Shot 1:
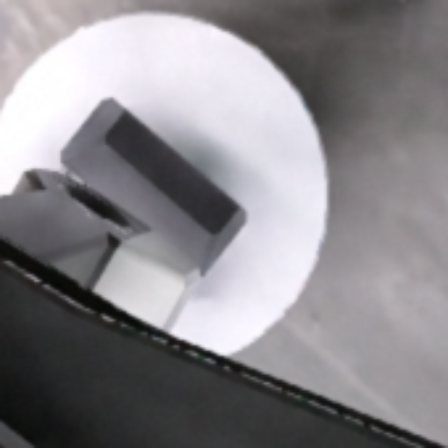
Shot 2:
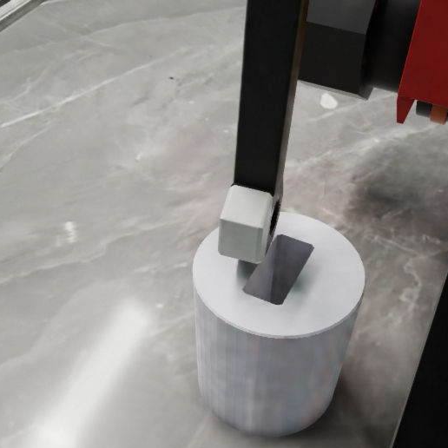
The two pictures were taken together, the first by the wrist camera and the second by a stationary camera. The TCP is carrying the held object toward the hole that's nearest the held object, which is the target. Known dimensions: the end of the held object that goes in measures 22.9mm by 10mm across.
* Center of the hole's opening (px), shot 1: (151, 186)
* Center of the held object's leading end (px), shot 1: (108, 247)
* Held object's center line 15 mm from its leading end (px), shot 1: (76, 260)
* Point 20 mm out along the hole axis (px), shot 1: (130, 205)
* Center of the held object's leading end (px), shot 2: (249, 246)
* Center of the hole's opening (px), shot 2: (279, 267)
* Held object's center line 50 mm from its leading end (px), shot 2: (272, 34)
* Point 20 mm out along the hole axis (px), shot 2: (287, 205)
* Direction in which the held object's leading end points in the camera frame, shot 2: [-0.08, 0.68, 0.73]
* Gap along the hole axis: 4 mm
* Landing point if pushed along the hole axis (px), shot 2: (248, 258)
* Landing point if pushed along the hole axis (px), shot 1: (114, 242)
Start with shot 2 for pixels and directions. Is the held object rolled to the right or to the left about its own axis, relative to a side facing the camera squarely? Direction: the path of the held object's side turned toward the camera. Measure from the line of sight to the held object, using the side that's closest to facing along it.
Left
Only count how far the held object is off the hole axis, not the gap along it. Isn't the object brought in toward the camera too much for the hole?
No
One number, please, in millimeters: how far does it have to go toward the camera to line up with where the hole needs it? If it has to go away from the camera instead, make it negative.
+2 mm
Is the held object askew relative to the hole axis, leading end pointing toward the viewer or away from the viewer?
Toward
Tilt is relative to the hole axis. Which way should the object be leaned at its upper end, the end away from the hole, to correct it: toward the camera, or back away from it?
Toward the camera
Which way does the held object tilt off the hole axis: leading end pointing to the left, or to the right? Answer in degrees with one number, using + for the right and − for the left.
-2.2
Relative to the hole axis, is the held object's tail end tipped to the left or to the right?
Right
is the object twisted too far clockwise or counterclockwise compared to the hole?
counterclockwise
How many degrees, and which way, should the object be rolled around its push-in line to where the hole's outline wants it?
8.9° clockwise.
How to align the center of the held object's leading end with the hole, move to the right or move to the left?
Right
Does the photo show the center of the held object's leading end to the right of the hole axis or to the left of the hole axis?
Left
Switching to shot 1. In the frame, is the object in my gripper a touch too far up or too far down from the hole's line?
down
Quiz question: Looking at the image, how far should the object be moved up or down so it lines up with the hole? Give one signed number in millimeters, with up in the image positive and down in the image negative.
+7 mm
